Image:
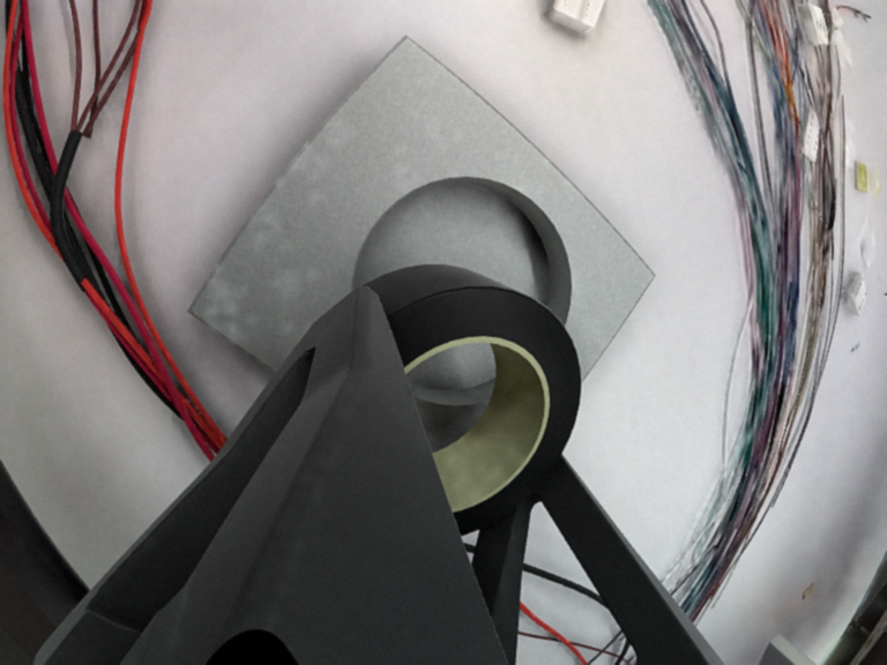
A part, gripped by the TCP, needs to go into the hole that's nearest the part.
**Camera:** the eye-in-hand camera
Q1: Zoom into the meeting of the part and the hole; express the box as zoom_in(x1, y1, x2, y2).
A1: zoom_in(90, 115, 640, 665)
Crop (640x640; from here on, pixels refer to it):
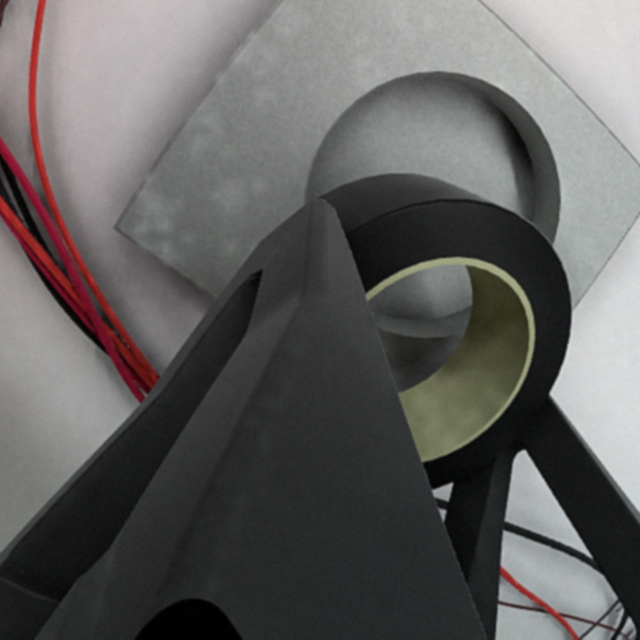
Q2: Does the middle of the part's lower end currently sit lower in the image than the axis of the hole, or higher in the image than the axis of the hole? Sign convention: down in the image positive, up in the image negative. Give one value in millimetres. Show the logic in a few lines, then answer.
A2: Leading end at [389, 317], hole at [442, 208]
Gap along the axis ≈ 14.8 mm
Pushed straight in, it lands at [374, 295]
Its miss has a component of 83.2 px down in the image
Scale that way ≈ 4.4 px/mm
Offset = 83.2 / 4.4 = 18.9 mm
So: 18.9
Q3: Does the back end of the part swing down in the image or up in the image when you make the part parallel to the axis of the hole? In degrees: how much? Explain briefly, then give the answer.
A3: Leading end at [389, 317]
20 mm back along its center line: [433, 369]
If it were straight, that would be at [416, 358]
The difference has a component of 13.1 px down in the image
At about 5.53 px/mm, that's 13.1 / 5.53 = 2.4 mm
Its back end leans asin(2.4 / 20) = 7° that way, so its leading end points up in the image
So: 7° up
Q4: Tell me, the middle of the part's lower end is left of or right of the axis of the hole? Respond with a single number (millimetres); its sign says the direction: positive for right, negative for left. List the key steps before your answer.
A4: Leading end at [389, 317], hole at [442, 208]
Gap along the axis ≈ 14.8 mm
Pushed straight in, it lands at [374, 295]
Its miss has a component of 68.0 px left
Scale that way ≈ 4.37 px/mm
Offset = 68.0 / 4.37 = 15.6 mm
So: -15.6
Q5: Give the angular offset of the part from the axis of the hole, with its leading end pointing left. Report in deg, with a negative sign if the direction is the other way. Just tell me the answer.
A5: 9
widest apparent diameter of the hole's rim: 268 px
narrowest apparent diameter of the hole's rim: 253 px
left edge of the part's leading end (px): [242, 339]
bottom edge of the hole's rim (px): [440, 337]
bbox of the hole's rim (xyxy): [304, 71, 560, 336]
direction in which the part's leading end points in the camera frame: [-0.40, -0.32, 0.86]
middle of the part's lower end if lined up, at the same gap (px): [466, 219]
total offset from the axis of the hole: 24.5 mm
